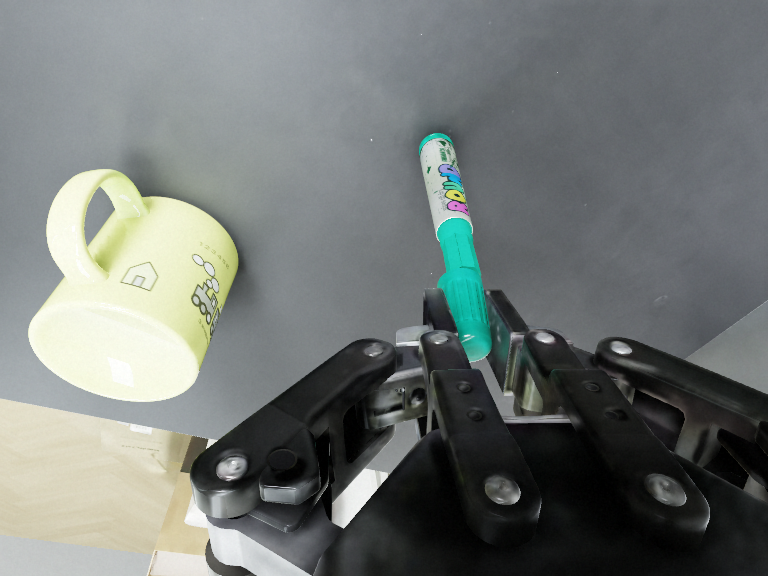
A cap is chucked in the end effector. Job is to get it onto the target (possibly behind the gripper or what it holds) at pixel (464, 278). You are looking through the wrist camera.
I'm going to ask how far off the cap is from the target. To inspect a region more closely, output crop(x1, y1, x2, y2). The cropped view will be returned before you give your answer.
crop(390, 260, 520, 390)
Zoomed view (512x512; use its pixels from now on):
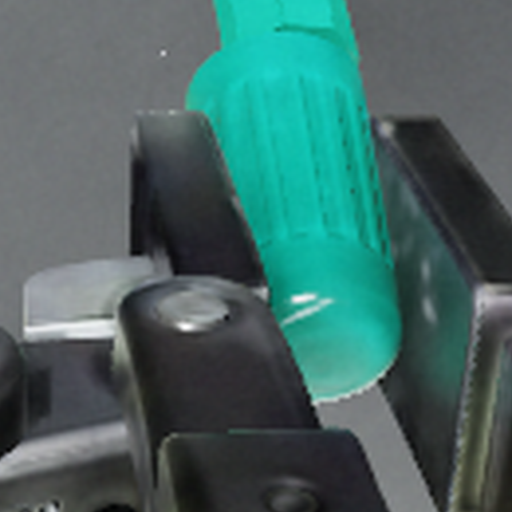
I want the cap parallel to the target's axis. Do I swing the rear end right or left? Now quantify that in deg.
right, 1 degree
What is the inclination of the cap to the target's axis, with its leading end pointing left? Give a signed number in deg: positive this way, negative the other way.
-1
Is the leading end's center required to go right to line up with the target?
yes
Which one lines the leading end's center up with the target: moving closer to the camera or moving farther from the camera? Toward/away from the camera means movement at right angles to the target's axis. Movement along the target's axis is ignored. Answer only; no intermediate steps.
farther
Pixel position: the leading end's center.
[272, 96]
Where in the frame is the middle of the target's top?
[294, 72]
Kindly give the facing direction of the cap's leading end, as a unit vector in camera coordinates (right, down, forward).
[0.01, -0.69, 0.73]
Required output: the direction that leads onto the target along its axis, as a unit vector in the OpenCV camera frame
[-0.01, -0.67, 0.74]
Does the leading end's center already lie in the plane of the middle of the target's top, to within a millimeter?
no
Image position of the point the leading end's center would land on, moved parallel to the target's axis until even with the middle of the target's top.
[265, 66]
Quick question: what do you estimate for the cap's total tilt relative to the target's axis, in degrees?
2 degrees
